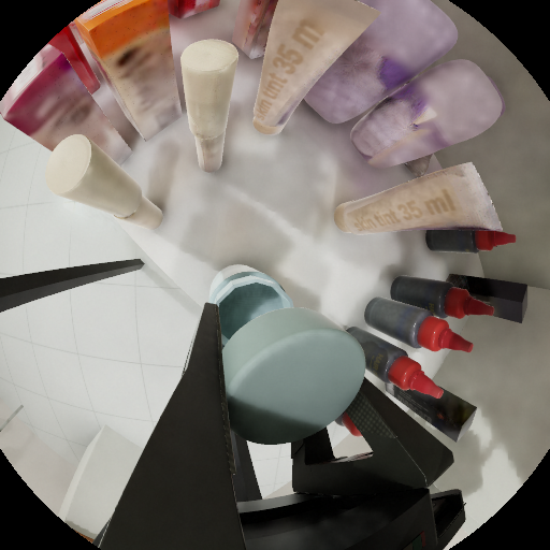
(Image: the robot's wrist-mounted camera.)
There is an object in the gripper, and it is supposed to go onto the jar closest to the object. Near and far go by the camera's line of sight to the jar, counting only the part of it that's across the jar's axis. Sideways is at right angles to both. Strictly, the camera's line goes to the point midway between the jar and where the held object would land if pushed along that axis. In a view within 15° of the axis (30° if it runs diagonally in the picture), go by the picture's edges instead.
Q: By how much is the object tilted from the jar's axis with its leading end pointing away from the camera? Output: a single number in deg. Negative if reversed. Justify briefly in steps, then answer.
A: Leading end at (282, 366)
10 mm back along its center line: (295, 386)
If it were straight, that would be at (292, 383)
The difference has a component of 4.3 px farther from the camera
At about 2.68 px/mm, that's 4.3 / 2.68 = 1.6 mm
Its rear end leans asin(1.6 / 10) = 9° that way, so its leading end points closer to the camera
Answer: -9

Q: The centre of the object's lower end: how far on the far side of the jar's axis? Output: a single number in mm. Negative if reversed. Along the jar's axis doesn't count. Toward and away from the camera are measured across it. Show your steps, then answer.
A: Leading end at (282, 366), jar at (255, 322)
Gap along the axis ≈ 27.4 mm
Pushed straight on, it lands at (263, 336)
Its miss has a component of 16.4 px farther from the camera
Scale that way ≈ 2.19 px/mm
Offset = 16.4 / 2.19 = 7.5 mm
Answer: 7.5

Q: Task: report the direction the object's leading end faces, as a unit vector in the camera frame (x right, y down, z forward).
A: [-0.34, -0.24, 0.91]
